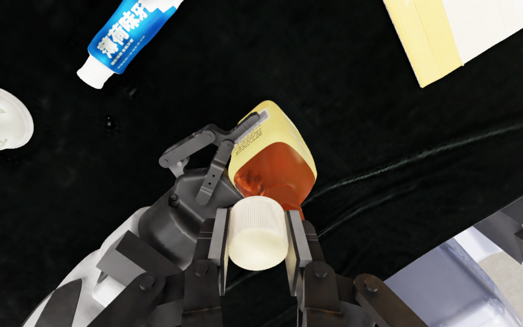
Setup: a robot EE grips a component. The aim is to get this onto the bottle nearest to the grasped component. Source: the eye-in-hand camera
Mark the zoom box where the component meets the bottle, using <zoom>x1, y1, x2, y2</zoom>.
<zoom>170, 140, 330, 300</zoom>
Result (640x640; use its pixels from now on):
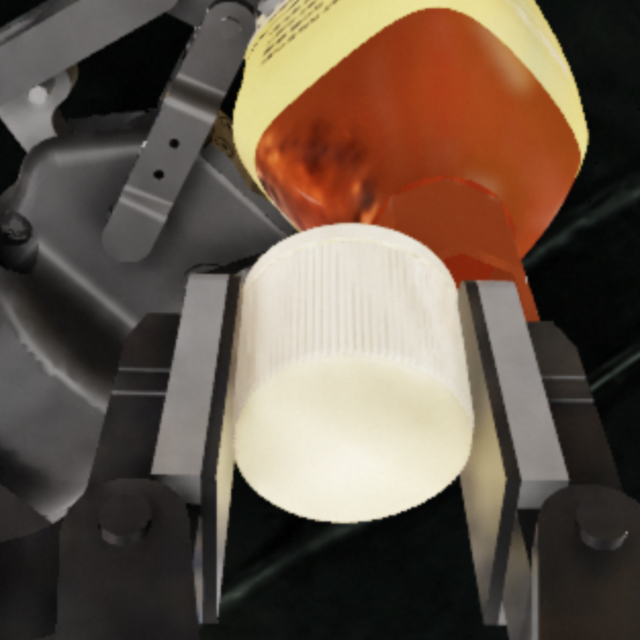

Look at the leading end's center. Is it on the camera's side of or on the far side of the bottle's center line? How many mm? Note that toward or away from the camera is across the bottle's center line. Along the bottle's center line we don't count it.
camera's side, 6.9 mm

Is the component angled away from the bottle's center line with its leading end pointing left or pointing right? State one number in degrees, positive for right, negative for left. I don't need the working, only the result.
2

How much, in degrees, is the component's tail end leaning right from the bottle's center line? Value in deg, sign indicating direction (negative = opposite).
-2

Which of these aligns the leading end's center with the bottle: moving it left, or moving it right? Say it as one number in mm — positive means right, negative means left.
14.8

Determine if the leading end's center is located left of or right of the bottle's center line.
left

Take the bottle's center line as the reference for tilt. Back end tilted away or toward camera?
away

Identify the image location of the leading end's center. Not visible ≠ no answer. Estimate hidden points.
(350, 306)

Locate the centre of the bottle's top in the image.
(456, 318)

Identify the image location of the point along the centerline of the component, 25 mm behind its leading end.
(354, 445)

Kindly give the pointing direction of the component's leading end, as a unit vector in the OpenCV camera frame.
[-0.03, -0.51, 0.86]

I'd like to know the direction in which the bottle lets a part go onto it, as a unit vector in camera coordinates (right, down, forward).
[-0.04, -0.38, 0.92]

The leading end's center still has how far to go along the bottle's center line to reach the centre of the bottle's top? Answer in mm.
3.8 mm

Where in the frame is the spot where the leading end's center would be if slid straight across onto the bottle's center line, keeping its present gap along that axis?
(459, 333)

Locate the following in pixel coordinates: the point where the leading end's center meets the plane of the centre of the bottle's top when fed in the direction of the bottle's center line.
(349, 292)
